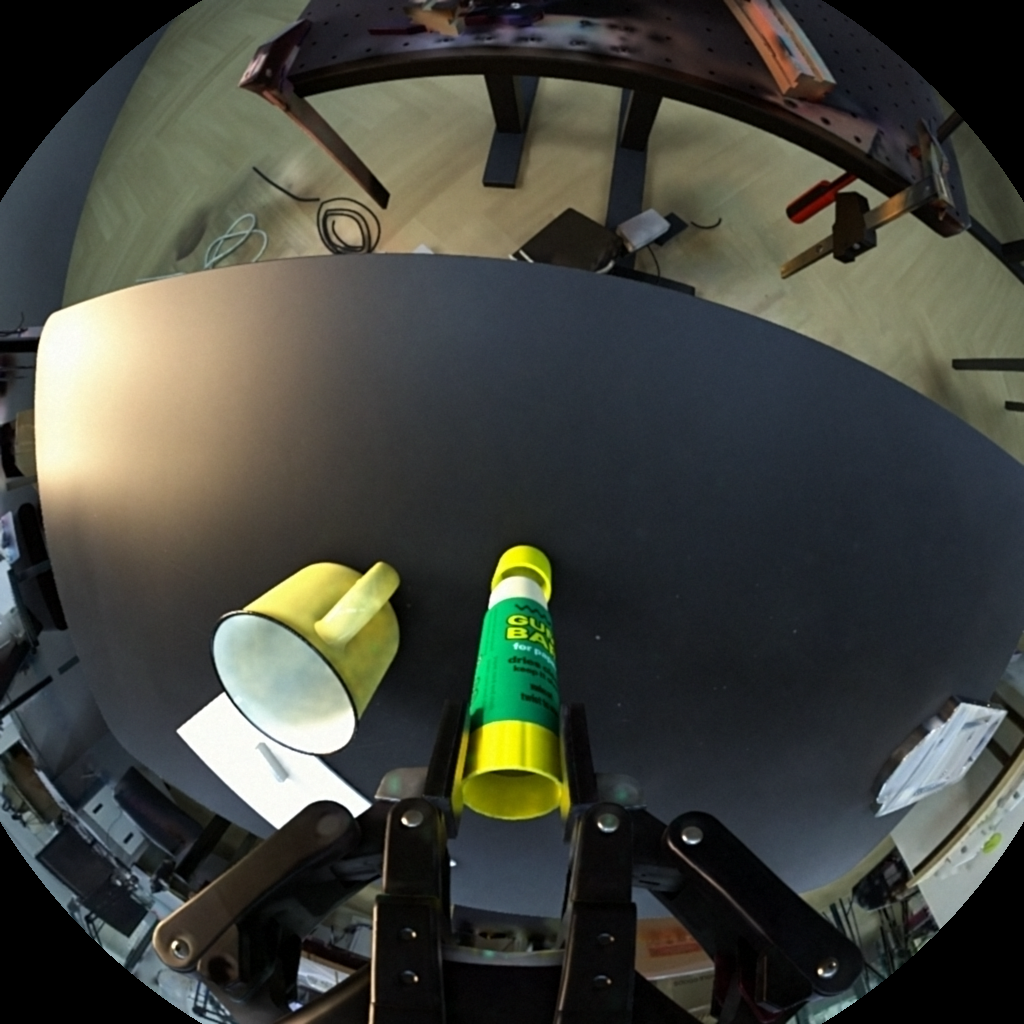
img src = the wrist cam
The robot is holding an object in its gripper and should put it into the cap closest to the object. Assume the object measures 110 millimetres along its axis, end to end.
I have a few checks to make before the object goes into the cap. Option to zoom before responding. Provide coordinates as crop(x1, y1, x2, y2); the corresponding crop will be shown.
crop(370, 520, 650, 800)
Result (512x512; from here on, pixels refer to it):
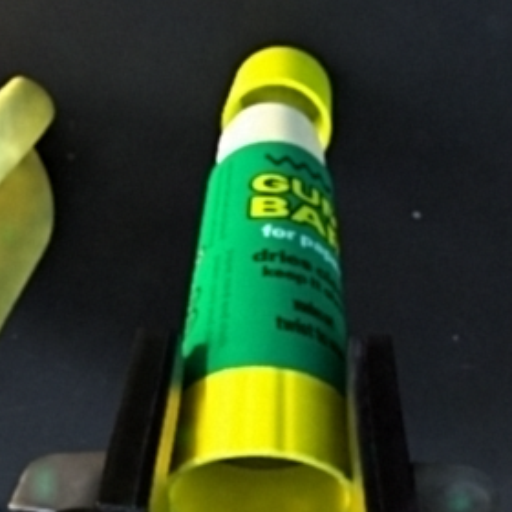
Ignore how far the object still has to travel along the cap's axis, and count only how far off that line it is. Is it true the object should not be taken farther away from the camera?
No
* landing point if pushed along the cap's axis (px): (275, 123)
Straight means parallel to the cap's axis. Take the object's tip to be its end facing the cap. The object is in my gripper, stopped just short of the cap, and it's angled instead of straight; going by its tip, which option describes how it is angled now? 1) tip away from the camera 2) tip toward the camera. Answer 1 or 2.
2
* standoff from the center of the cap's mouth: 12.5 mm
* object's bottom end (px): (271, 143)
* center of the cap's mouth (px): (275, 128)
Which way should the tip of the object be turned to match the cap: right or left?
Right
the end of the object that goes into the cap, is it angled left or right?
left
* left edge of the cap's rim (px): (227, 119)
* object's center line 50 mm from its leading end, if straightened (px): (251, 247)
